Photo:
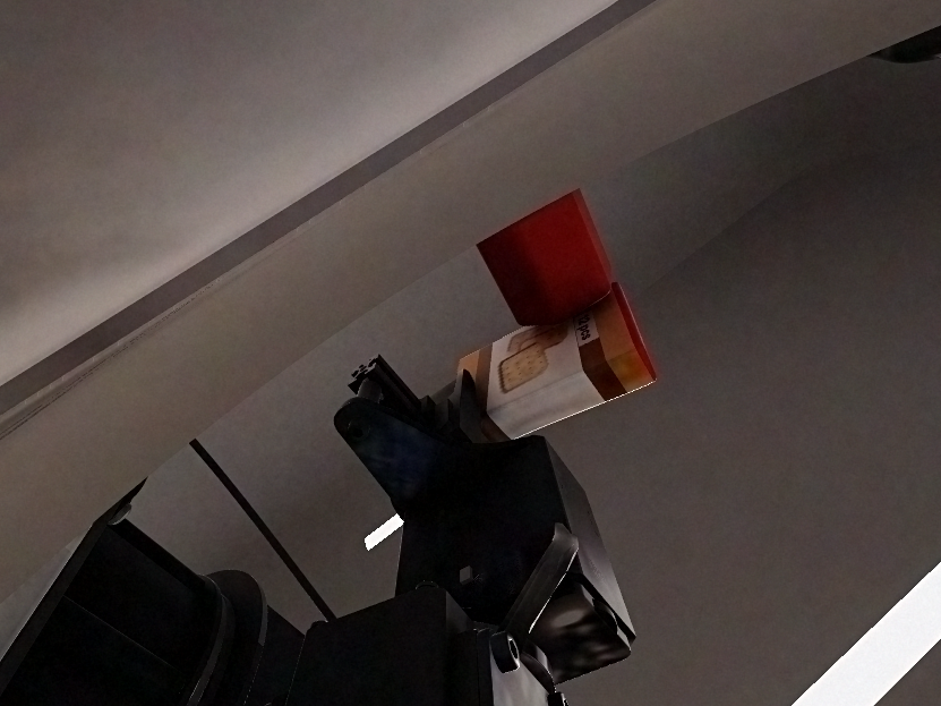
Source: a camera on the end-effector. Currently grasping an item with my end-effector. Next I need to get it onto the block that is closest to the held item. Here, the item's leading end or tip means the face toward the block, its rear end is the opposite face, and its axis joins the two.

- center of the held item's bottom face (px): (531, 352)
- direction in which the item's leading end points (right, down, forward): [-0.56, -0.71, -0.42]
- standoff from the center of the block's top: 5 mm
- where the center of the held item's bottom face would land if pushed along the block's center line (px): (525, 341)
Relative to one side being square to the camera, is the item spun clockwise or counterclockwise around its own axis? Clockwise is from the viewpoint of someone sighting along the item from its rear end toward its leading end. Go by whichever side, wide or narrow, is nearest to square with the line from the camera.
counterclockwise
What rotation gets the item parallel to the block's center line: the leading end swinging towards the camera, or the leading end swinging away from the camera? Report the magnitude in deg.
1° away
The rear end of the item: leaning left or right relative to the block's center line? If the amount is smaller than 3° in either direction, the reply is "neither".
right
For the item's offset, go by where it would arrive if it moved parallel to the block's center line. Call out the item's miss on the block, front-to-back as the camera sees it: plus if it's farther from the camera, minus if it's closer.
-20 mm
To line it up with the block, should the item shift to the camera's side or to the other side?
the other side
